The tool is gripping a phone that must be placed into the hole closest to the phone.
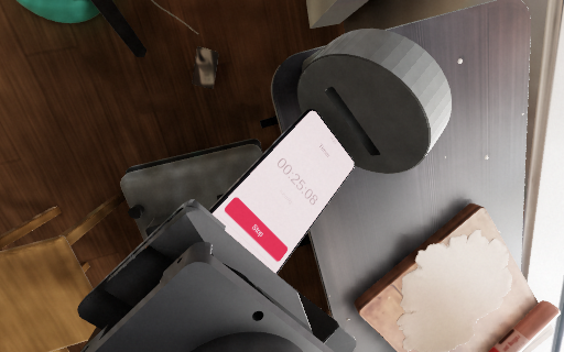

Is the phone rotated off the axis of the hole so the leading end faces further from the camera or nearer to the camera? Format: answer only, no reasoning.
further
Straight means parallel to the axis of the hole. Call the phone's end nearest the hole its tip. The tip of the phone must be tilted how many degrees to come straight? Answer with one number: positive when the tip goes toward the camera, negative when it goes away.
+5°
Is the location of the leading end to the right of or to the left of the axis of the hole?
left
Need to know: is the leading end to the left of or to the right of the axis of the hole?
left
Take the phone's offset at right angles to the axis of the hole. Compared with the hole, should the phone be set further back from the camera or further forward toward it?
Further forward
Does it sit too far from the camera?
Yes.
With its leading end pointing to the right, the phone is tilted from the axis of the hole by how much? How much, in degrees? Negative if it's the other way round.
-1
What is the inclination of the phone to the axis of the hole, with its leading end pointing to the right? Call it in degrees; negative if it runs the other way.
-1
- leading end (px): (333, 136)
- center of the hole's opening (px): (353, 123)
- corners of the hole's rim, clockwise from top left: (323, 90), (332, 85), (381, 154), (371, 155)
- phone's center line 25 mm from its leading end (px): (319, 153)
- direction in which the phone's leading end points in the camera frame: [0.61, -0.69, 0.38]
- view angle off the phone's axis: 53 deg
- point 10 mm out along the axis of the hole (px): (347, 130)
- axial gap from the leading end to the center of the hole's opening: 10.2 mm
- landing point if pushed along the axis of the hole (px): (339, 129)
